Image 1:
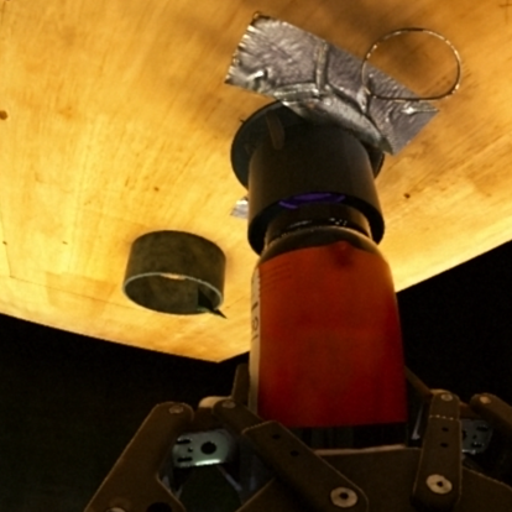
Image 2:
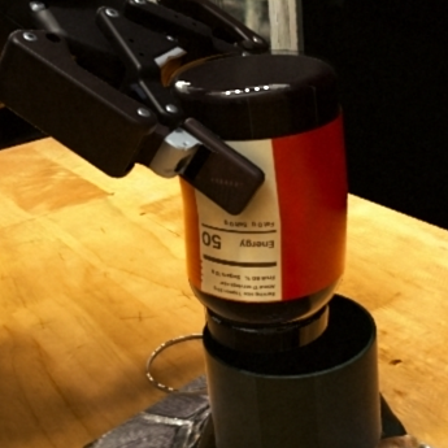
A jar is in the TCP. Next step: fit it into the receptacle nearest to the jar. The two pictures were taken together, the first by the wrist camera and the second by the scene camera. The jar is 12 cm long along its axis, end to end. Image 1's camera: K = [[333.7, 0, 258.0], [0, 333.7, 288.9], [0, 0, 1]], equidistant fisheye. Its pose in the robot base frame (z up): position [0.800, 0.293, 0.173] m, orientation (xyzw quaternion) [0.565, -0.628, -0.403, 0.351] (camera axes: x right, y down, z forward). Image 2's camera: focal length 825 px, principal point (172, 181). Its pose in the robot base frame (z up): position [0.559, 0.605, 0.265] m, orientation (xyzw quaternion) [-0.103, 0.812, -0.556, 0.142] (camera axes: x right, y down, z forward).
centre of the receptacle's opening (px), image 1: (316, 238)
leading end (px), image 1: (317, 234)
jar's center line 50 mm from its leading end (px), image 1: (323, 322)
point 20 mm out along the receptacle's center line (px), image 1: (319, 268)
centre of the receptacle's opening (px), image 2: (287, 328)
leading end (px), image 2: (266, 319)
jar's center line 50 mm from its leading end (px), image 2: (259, 221)
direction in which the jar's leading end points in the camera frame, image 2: [0.10, 0.93, 0.35]
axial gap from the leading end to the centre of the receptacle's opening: 3.9 mm
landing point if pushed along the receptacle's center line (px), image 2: (266, 327)
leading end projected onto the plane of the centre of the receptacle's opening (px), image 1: (316, 228)

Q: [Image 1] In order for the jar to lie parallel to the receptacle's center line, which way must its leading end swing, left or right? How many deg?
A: 0°

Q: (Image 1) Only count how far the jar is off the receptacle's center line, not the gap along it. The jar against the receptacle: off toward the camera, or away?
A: toward the camera

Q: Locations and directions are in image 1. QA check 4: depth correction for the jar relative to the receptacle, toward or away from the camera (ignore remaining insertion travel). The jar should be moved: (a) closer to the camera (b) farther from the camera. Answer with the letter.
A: b
